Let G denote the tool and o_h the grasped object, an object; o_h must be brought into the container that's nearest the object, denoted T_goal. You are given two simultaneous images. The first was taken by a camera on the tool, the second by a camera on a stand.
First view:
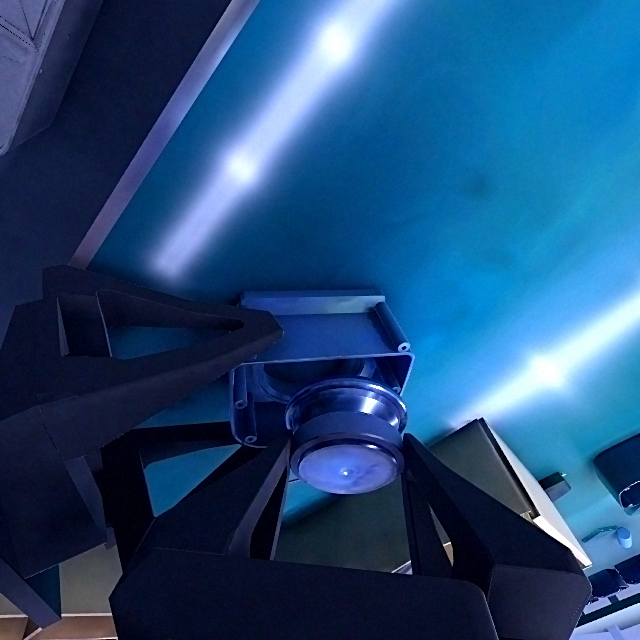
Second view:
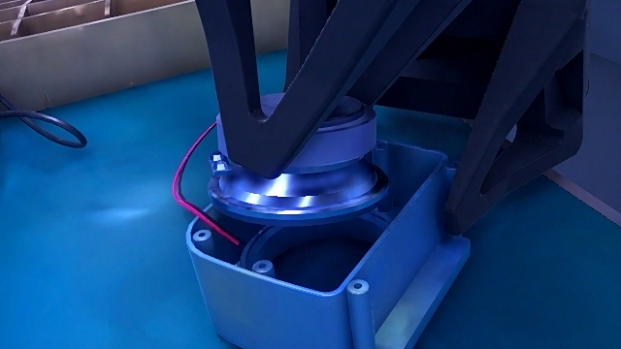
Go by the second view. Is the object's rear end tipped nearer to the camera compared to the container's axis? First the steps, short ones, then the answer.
If it were straight, the object would be seen about 58° from end-on
It's seen about 70° from end-on
Its rear end leans 70 - 58 = 12° further from the camera, so its leading end points nearer to the camera
=> no

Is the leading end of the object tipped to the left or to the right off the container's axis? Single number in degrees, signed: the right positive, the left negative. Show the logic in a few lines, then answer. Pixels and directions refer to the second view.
Leading end at (298, 191)
10 mm back along its center line: (297, 159)
If it were straight, that would be at (294, 162)
The difference has a component of 3.7 px to the right
At about 3.45 px/mm, that's 3.7 / 3.45 = 1.1 mm
Its rear end leans asin(1.1 / 10) = 6° that way, so its leading end points to the left
=> -6

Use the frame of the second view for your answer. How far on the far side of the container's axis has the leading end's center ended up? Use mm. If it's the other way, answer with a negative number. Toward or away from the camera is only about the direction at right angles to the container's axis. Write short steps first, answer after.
The second view: leading end at (298, 191), container at (315, 195)
The first view: leading end at (345, 414), container at (320, 404)
Let g be the gap along the axis, d the offset away from the second view's camera, and s the offset to the right in the second view
s ≈ -4.8 mm
In the second view it looks 1.9 mm out along the axis: 0.84 g + 0.54 d + 0.01 s = 1.9
In the first view it looks 9.4 mm across the axis (right is positive): -0.94 d - 0.35 s = 9.4
Solving: g = 7.6 mm, d = -8.2 mm
=> -8.2
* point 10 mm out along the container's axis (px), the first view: (325, 423)
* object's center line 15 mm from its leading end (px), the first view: (346, 445)
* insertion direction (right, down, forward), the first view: [-0.21, -0.62, 0.76]
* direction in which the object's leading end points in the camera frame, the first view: [0.02, -0.64, 0.77]
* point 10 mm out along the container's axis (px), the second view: (311, 168)
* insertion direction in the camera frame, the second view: [0.12, 0.85, 0.51]
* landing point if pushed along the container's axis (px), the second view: (302, 212)
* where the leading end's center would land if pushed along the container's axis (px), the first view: (340, 401)

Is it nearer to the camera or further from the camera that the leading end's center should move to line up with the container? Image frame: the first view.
nearer
